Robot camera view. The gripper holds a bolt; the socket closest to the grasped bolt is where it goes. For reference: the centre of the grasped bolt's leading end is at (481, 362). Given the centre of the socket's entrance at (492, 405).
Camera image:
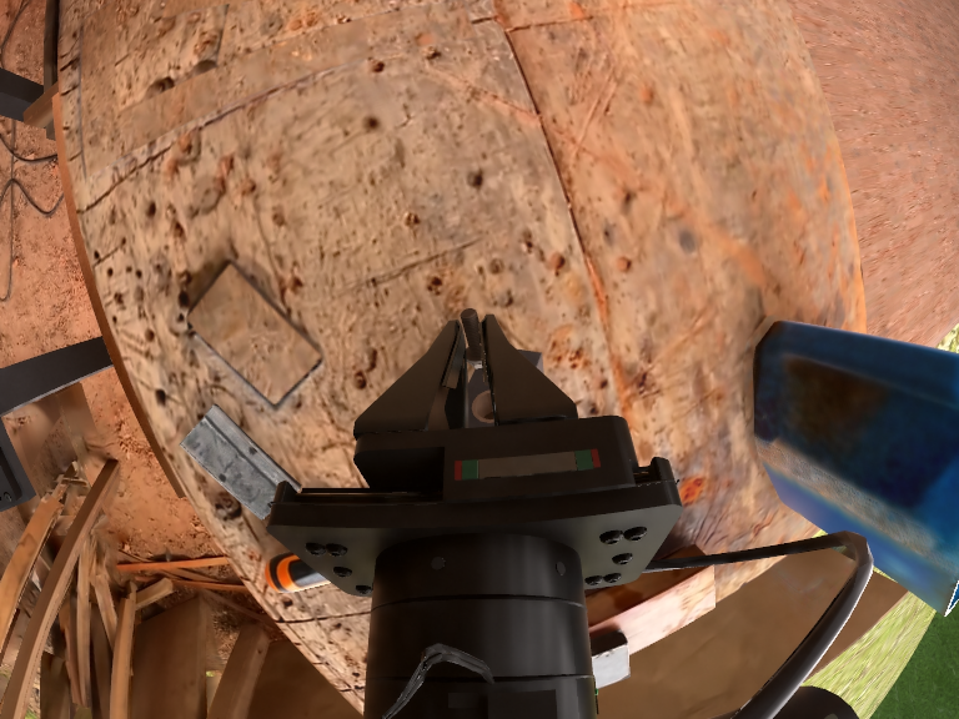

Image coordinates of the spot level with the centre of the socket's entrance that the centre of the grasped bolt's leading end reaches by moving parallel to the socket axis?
(491, 404)

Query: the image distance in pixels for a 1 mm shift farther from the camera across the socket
1.6

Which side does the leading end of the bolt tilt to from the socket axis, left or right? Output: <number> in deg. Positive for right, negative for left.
0

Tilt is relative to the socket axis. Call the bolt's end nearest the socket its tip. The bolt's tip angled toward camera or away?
toward

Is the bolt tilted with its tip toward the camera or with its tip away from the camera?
It's tilted 8° with its tip toward the camera.

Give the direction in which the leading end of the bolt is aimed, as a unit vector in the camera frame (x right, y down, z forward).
[0.20, 0.76, 0.61]

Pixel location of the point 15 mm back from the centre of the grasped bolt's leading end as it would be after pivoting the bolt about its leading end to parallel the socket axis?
(475, 337)

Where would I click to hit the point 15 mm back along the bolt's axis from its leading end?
(474, 334)

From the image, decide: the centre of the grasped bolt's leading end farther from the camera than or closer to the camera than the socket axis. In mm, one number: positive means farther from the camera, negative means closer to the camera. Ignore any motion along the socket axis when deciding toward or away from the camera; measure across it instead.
0.6

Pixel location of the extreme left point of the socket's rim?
(475, 409)
